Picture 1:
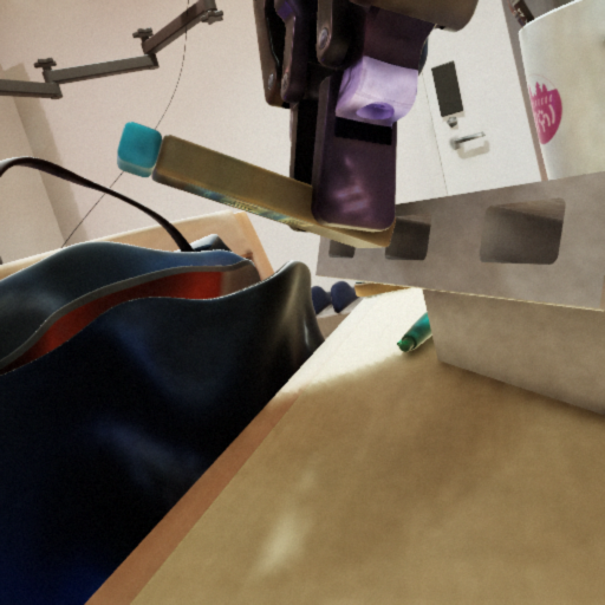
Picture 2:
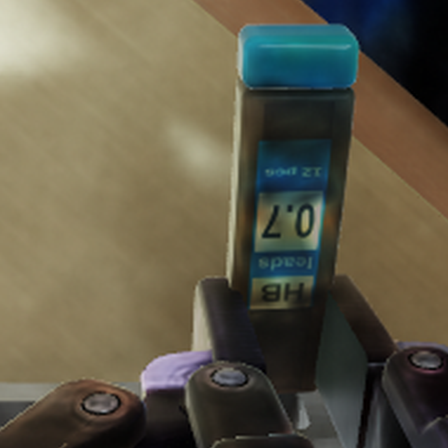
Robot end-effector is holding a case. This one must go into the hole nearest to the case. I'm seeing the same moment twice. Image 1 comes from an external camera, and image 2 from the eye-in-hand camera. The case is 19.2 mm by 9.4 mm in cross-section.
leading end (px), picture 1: (378, 233)
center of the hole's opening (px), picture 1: (406, 237)
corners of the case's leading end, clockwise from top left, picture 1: (367, 220), (399, 215), (390, 248), (360, 249)
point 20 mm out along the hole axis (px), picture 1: (345, 227)
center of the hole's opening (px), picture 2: (250, 413)
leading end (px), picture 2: (268, 382)
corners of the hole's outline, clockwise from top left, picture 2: (192, 398), (299, 393), (311, 428), (196, 434)
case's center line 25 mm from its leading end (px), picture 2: (279, 282)
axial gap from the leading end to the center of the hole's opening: 7.6 mm
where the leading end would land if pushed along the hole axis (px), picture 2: (266, 413)
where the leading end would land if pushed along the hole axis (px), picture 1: (400, 237)
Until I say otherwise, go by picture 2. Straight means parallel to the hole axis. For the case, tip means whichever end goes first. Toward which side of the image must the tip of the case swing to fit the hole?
Right
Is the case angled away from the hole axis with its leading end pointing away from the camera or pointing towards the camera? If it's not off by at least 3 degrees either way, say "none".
away
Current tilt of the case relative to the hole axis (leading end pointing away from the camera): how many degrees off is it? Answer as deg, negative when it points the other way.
8
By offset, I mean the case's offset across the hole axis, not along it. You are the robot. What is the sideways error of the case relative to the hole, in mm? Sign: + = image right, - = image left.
+3.3 mm
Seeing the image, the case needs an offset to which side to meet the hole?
The left
